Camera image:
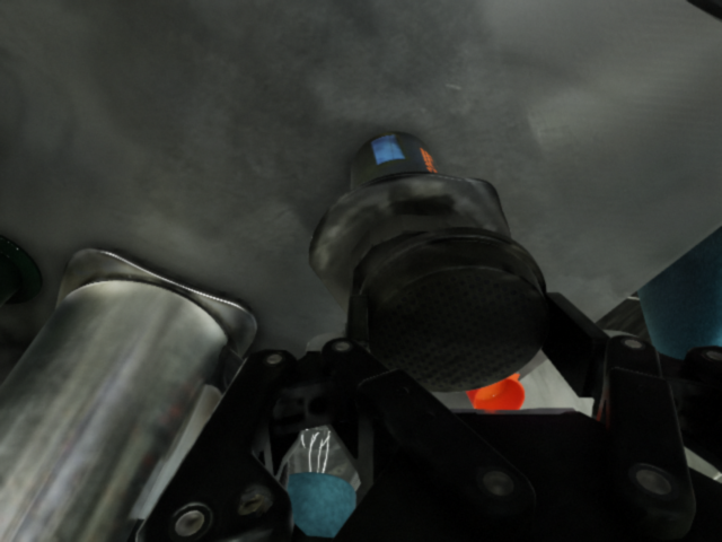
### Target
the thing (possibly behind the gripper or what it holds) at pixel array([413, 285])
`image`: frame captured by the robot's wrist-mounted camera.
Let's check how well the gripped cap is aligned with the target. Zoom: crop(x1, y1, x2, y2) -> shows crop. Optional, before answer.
crop(240, 100, 610, 470)
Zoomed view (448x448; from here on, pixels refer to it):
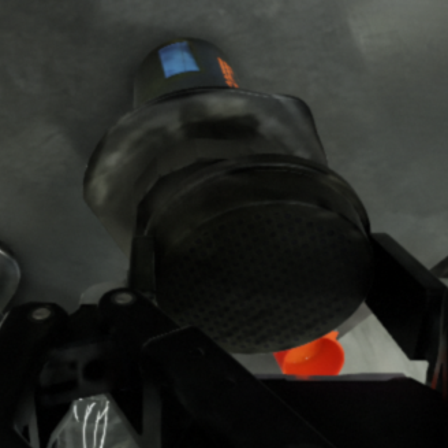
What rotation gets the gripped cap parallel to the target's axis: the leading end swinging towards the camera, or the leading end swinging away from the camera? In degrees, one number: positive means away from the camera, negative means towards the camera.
1
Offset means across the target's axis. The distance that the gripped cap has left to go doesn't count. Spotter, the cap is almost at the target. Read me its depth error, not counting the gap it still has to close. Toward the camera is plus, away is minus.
+11 mm
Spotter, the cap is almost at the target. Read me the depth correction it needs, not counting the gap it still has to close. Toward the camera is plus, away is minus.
-11 mm
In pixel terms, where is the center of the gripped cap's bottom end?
[252, 247]
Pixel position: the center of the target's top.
[209, 224]
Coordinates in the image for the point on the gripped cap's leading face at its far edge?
[265, 317]
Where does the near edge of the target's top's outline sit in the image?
[192, 158]
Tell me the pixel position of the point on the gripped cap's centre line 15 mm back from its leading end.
[261, 280]
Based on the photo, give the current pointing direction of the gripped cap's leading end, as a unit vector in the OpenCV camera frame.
[0.00, -0.62, 0.79]
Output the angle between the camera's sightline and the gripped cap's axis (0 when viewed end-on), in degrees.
44 deg
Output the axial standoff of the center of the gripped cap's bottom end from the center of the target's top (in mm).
31 mm
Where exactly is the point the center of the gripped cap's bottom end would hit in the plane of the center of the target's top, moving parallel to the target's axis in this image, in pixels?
[238, 194]
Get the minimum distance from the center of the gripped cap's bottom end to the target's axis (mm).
18 mm
